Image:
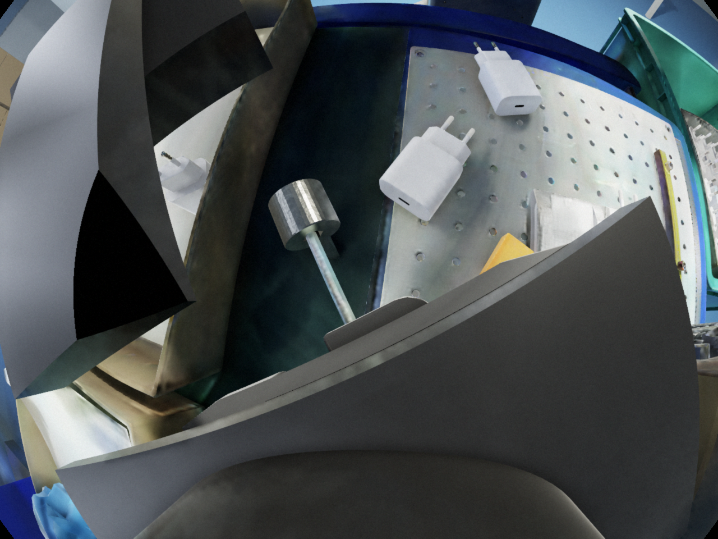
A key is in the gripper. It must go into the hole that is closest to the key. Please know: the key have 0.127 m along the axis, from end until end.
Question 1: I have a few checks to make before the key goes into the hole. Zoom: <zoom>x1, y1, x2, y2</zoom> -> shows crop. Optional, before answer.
<zoom>260, 190, 360, 290</zoom>
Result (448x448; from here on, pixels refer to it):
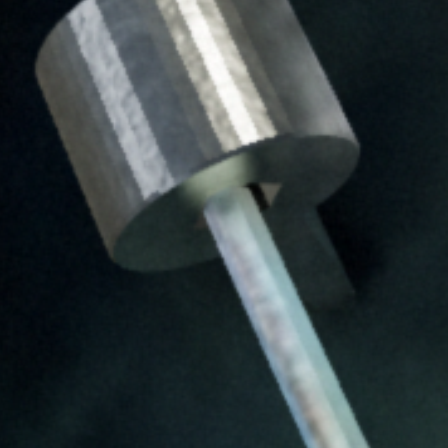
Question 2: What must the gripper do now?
Tilt the key's rear end 8° to the far side, pivoting on its leading end. Move the key 7.4 mm to the far side. Then guide it straight in.
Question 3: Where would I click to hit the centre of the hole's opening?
[237, 206]
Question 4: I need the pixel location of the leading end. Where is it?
[225, 199]
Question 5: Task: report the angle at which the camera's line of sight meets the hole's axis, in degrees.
71
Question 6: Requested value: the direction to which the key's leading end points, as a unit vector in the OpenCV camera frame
[-0.42, -0.86, 0.30]
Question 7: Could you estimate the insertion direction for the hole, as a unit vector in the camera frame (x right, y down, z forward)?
[-0.43, -0.89, 0.17]
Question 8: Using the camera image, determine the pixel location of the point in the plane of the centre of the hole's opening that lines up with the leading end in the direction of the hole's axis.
[221, 189]
